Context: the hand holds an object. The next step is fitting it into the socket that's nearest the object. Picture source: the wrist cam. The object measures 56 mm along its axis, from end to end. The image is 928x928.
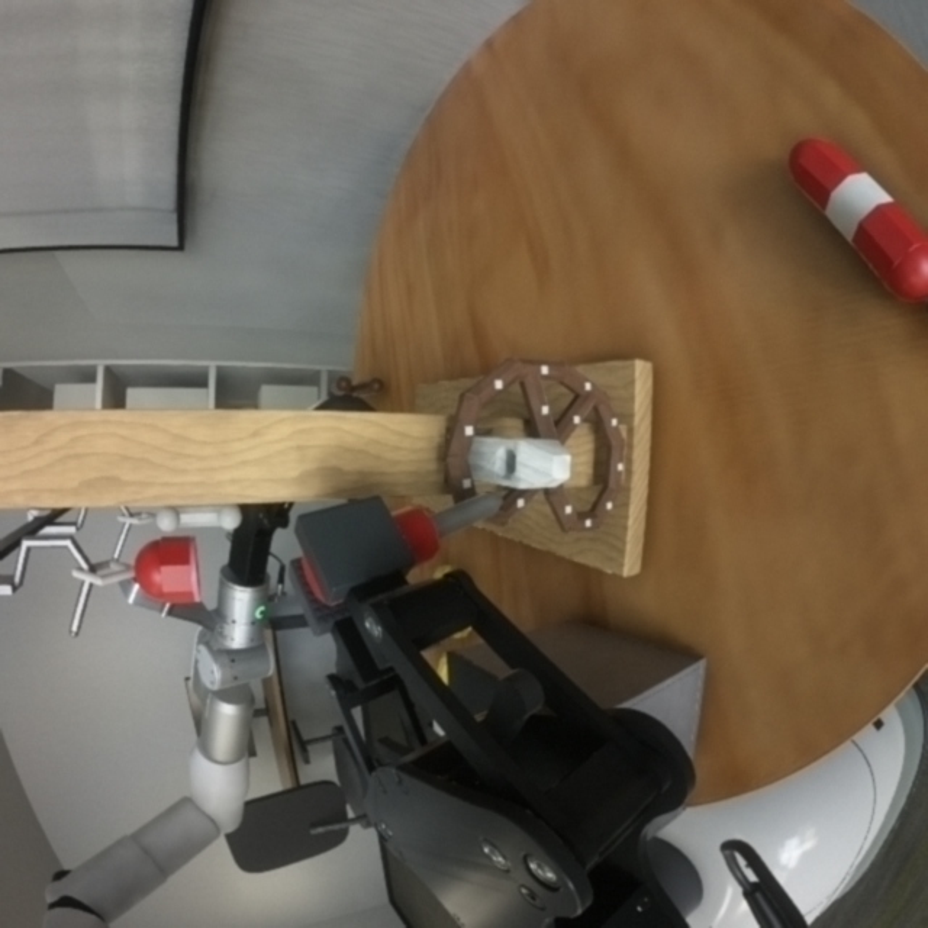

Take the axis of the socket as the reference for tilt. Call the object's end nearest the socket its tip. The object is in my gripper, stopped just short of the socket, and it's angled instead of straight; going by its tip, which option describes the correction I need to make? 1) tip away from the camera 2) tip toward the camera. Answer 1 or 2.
2

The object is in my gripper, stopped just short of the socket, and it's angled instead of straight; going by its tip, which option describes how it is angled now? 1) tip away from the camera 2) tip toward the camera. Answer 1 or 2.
1

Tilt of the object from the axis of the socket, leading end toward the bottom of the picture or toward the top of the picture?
Up

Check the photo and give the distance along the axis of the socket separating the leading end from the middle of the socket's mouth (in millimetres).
1.8 mm

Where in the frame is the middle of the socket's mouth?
(505, 462)

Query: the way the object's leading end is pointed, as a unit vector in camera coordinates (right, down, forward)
[0.74, -0.25, 0.63]

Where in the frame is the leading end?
(499, 499)

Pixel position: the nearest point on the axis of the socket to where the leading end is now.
(500, 462)

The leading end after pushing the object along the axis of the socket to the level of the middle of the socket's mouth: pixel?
(505, 499)
